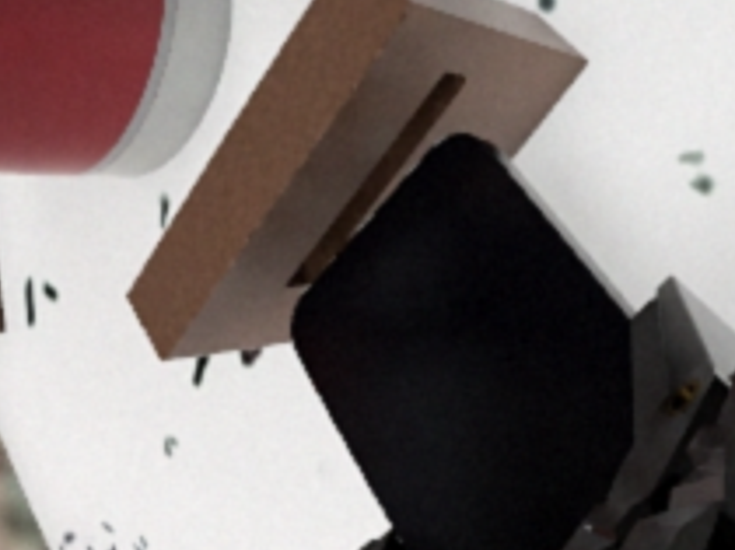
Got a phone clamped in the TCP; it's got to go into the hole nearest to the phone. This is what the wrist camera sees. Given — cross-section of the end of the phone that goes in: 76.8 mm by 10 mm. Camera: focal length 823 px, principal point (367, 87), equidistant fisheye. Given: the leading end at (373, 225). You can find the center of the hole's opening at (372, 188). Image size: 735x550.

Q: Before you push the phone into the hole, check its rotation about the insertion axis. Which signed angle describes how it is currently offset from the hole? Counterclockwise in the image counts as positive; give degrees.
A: -5°

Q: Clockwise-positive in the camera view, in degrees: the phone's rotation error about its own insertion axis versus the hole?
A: 5°

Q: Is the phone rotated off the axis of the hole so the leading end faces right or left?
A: right

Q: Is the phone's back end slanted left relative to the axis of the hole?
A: yes

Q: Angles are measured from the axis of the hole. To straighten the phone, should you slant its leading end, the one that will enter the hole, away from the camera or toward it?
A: toward

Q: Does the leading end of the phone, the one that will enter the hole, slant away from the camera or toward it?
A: away
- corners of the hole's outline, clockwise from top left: (445, 71), (470, 77), (310, 285), (283, 287)
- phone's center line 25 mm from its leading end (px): (420, 297)
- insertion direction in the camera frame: [-0.55, -0.63, 0.55]
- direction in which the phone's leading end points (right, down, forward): [-0.45, -0.61, 0.65]
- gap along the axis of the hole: 9 mm
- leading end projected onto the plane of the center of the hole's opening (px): (354, 201)
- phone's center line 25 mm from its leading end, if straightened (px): (429, 297)
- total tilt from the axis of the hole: 8°
